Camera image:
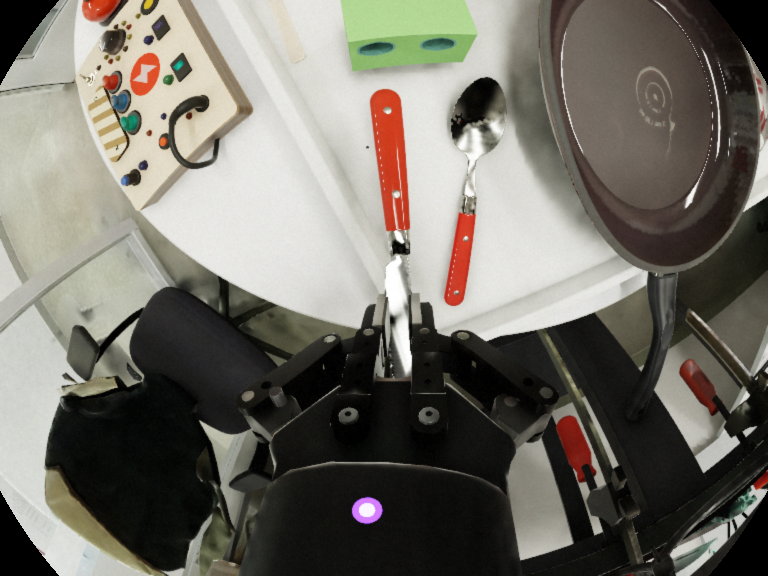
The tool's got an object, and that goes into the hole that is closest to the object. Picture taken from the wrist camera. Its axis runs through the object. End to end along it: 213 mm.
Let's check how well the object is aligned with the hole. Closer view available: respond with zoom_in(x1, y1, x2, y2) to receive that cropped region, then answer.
zoom_in(280, 0, 500, 220)
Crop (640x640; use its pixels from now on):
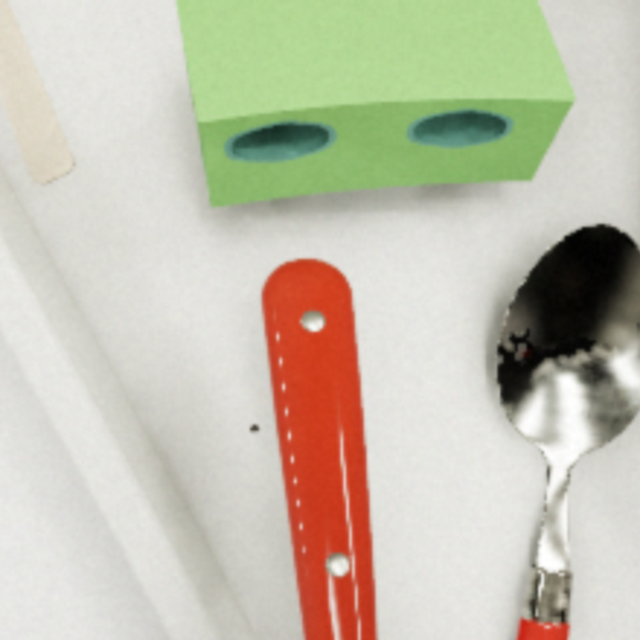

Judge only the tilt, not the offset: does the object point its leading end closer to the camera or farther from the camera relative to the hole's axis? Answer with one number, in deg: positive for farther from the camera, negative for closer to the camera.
-1

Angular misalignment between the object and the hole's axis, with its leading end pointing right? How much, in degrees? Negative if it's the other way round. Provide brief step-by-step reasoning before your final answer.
Leading end at (302, 260)
50 mm back along its center line: (325, 484)
If it were straight, that would be at (345, 480)
The difference has a component of 19.8 px left
At about 5.09 px/mm, that's 19.8 / 5.09 = 3.9 mm
Its tail end leans asin(3.9 / 50) = 4° that way, so its leading end points right
Answer: 4

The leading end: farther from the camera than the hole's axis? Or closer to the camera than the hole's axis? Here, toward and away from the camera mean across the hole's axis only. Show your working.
Leading end at (302, 260), hole at (280, 142)
Gap along the axis ≈ 23.6 mm
Pushed straight in, it lands at (284, 172)
Its miss has a component of 30.1 px farther from the camera
Scale that way ≈ 2.45 px/mm
Offset = 30.1 / 2.45 = 12.3 mm
Answer: farther
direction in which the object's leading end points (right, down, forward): [-0.09, -0.97, -0.21]
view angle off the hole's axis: 55°
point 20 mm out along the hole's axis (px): (296, 218)
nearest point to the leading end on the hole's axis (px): (299, 233)
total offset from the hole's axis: 12.3 mm
